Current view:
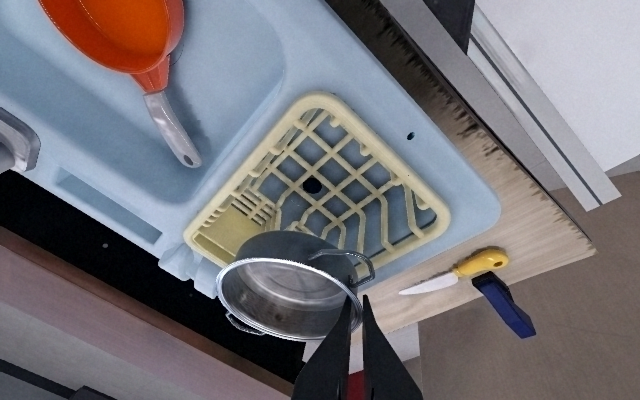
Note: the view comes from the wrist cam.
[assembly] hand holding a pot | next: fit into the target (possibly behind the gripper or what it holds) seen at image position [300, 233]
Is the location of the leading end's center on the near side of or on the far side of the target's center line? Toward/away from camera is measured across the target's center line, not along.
far side
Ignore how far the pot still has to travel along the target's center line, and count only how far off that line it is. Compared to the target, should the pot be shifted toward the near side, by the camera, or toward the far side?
Toward the near side, 17.3 mm.
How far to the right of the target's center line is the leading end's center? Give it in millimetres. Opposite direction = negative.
5.9
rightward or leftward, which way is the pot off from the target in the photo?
rightward
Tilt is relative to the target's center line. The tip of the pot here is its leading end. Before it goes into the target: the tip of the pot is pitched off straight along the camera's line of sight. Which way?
Toward the lens
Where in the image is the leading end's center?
[297, 269]
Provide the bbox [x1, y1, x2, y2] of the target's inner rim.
[185, 97, 449, 309]
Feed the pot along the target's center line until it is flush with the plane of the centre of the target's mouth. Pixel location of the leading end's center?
[303, 250]
